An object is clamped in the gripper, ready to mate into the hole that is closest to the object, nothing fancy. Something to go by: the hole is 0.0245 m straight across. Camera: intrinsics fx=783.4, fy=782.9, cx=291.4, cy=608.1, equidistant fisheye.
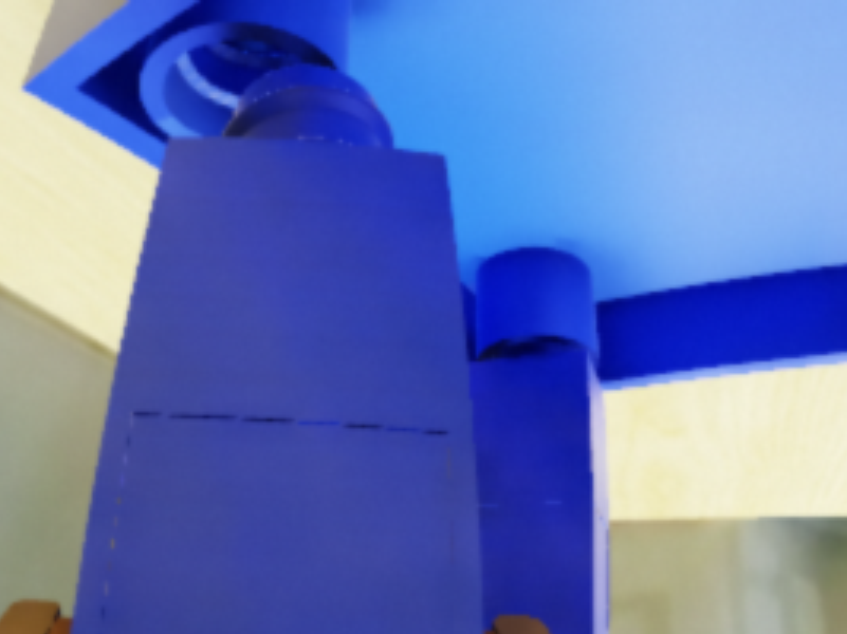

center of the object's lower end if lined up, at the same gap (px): (236, 141)
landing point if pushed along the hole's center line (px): (310, 75)
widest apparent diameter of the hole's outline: 162 px
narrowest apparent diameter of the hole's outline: 105 px
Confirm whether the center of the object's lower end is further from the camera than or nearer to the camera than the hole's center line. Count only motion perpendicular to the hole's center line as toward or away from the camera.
nearer
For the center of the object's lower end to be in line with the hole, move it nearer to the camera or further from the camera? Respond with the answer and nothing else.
further
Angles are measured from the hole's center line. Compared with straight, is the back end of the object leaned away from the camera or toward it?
Toward the camera
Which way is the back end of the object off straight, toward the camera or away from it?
Toward the camera, by 12°.
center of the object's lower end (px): (306, 120)
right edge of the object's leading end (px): (379, 130)
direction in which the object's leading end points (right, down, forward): [0.05, -0.94, 0.33]
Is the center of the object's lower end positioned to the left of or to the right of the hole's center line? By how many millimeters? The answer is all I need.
right, 10 mm
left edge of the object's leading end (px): (233, 113)
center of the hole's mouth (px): (242, 96)
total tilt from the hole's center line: 12°
